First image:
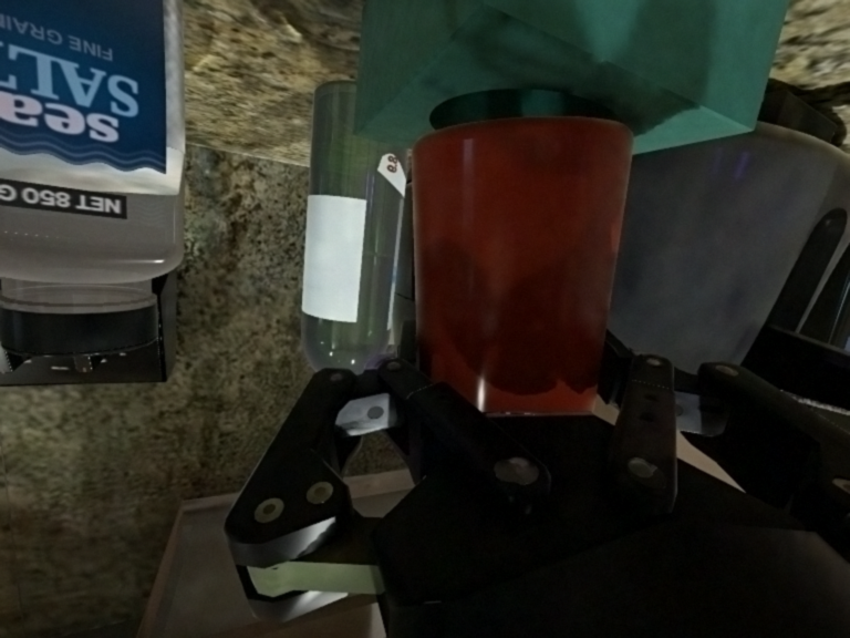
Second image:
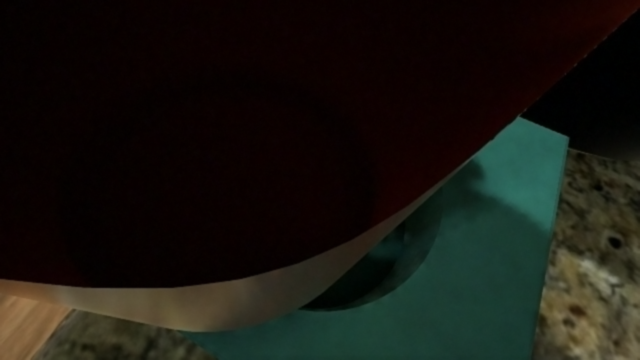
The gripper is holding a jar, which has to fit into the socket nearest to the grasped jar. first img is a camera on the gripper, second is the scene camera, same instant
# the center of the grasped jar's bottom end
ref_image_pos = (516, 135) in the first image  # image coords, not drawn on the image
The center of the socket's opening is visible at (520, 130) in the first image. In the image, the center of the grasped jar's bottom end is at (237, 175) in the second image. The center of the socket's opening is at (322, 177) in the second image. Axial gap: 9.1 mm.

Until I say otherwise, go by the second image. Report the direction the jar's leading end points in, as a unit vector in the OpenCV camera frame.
[-0.18, 0.52, 0.84]
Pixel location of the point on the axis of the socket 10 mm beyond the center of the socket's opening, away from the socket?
(324, 161)
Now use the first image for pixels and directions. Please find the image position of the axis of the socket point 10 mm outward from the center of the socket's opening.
(515, 156)
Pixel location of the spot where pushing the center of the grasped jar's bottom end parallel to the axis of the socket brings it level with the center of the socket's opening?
(520, 106)
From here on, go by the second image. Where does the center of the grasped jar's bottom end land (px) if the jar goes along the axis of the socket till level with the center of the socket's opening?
(244, 188)
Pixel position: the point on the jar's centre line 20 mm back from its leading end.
(230, 122)
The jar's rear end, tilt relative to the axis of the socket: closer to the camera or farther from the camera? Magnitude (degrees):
5.4° farther
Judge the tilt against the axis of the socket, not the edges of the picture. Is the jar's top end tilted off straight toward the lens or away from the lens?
Away from the lens, 5.4 degrees.
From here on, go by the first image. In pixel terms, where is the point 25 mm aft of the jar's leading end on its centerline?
(511, 212)
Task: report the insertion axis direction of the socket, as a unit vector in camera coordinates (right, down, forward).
[0.12, -0.97, -0.19]
